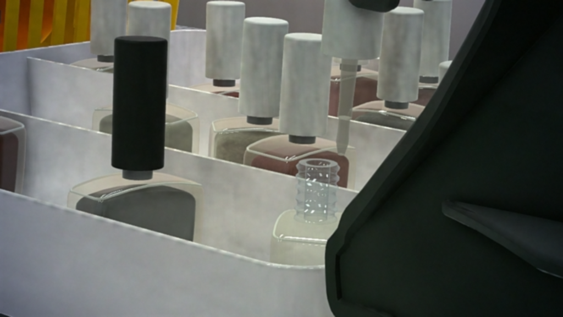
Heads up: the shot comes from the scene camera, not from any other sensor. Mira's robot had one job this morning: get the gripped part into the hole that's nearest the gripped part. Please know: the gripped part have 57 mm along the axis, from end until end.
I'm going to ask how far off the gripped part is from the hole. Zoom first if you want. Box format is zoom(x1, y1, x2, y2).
zoom(280, 40, 450, 210)
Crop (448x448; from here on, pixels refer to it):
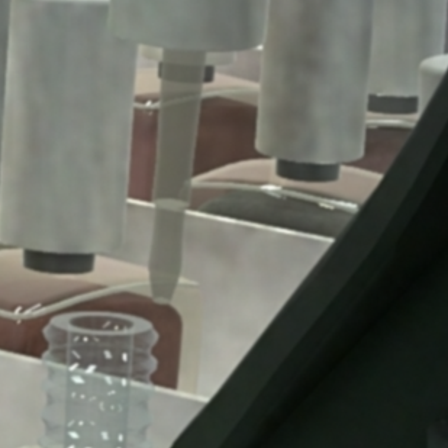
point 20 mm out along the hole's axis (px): (111, 126)
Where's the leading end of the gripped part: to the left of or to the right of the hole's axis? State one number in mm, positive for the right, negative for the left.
5.9
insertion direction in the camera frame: [-0.04, 0.97, 0.23]
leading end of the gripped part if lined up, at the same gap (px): (102, 294)
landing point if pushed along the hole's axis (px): (160, 330)
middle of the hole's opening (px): (101, 323)
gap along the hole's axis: 3.0 mm
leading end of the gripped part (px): (161, 300)
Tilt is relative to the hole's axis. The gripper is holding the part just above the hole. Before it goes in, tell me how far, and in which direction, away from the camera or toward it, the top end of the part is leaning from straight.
3 degrees, toward the camera
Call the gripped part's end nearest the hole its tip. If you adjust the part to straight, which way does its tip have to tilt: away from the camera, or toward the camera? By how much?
Toward the camera, 3 degrees
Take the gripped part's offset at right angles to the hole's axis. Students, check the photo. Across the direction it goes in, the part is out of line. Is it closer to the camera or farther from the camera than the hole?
Closer
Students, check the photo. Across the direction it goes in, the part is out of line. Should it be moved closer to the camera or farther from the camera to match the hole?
Farther
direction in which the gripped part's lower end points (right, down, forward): [-0.08, 0.96, 0.28]
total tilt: 4°
